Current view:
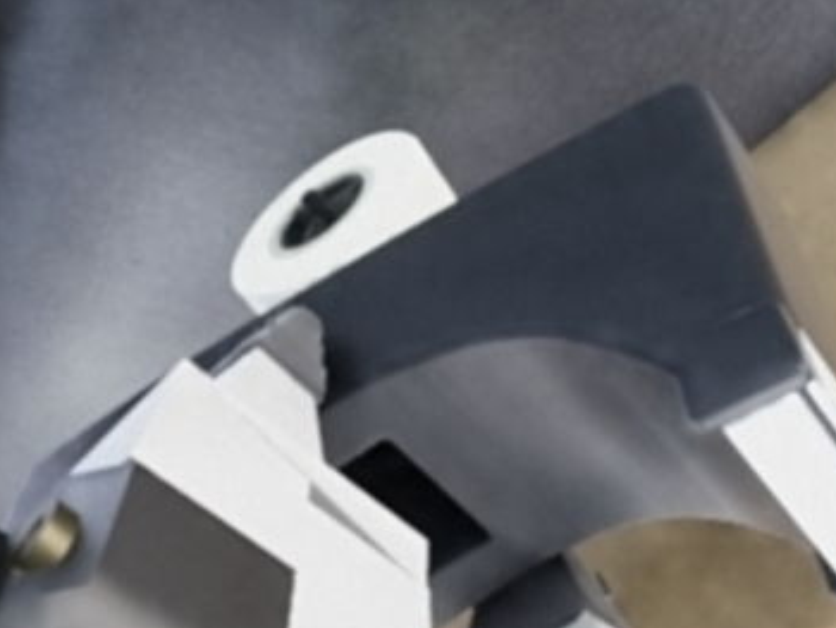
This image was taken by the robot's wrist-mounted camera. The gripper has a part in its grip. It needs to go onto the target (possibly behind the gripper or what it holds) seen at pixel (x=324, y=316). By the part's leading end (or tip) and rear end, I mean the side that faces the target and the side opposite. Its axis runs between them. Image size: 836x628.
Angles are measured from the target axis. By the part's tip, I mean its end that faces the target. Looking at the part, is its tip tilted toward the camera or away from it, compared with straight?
away
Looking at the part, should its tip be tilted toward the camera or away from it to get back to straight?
toward
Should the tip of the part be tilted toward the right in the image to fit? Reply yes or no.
yes
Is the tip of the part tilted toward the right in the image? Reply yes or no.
no
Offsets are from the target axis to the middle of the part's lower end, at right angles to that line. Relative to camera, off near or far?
Near
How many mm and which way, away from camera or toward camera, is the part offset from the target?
2.2 mm toward the camera.
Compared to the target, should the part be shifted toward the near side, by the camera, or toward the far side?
Toward the far side, 2.2 mm.
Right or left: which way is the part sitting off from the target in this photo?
right
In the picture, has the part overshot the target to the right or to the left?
It has overshot to the right.
